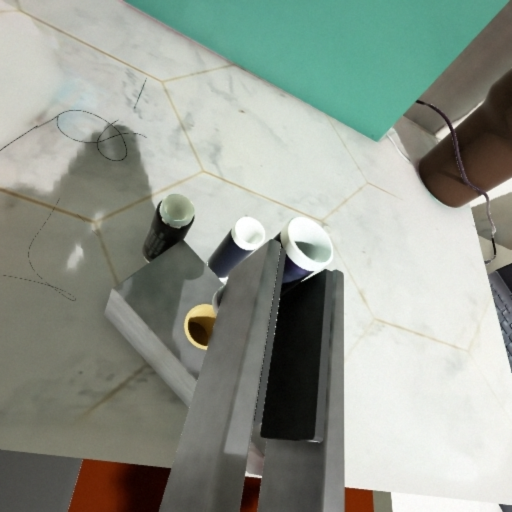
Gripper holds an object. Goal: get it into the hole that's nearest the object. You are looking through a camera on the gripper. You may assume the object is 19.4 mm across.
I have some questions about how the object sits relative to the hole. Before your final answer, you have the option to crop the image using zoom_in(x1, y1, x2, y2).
zoom_in(120, 180, 320, 380)
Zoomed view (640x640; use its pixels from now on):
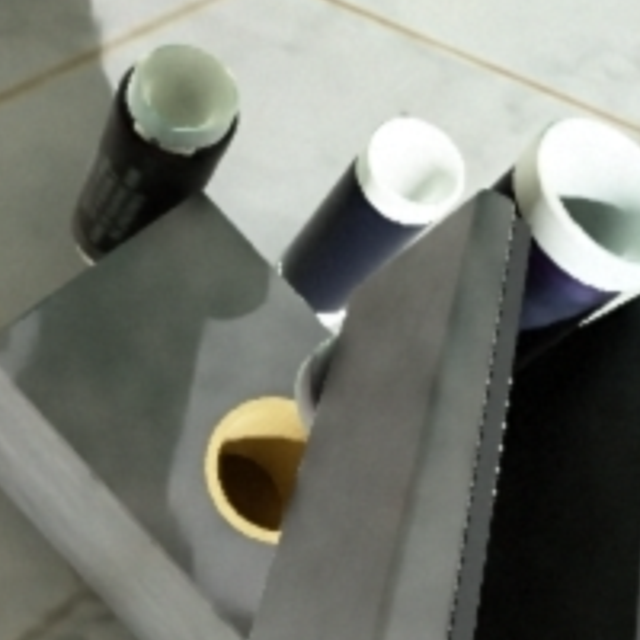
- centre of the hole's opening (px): x=278, y=468
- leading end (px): x=356, y=406
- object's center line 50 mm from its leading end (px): x=571, y=225
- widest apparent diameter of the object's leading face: 139 px
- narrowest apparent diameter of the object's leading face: 111 px
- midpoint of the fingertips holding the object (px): x=524, y=299
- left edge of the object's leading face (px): x=293, y=393
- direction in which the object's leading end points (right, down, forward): [-0.52, 0.50, 0.70]
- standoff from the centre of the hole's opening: 30 mm
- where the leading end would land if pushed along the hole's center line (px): x=286, y=462
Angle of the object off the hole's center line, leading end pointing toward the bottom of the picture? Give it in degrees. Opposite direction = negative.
7
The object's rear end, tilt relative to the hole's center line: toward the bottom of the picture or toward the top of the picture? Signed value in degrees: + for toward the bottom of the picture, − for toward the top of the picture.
-7
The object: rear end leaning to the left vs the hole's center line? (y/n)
no
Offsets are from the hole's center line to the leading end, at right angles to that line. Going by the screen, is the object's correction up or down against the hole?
The correction is down on the screen.
